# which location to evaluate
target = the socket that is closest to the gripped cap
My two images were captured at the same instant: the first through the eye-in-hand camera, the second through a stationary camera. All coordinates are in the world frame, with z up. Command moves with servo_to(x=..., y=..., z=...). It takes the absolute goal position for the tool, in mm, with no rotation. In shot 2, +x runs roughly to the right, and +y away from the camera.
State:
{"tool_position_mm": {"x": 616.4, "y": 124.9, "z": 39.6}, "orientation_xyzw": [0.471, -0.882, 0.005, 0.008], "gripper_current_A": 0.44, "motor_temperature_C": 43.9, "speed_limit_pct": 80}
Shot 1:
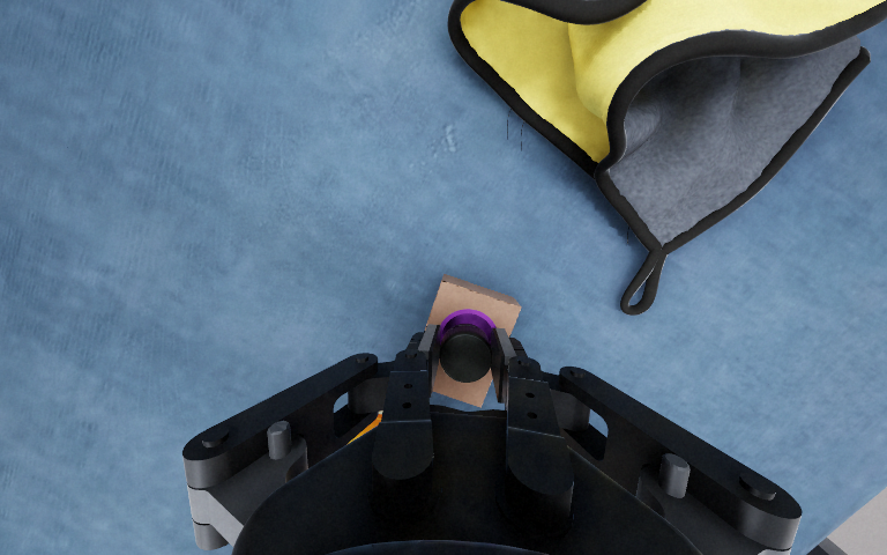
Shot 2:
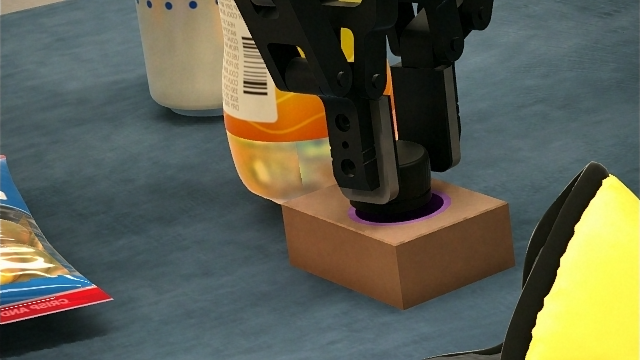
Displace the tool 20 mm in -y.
servo_to(x=616.4, y=104.9, z=39.6)
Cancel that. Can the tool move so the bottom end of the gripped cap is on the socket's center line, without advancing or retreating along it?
servo_to(x=619.4, y=121.4, z=39.6)
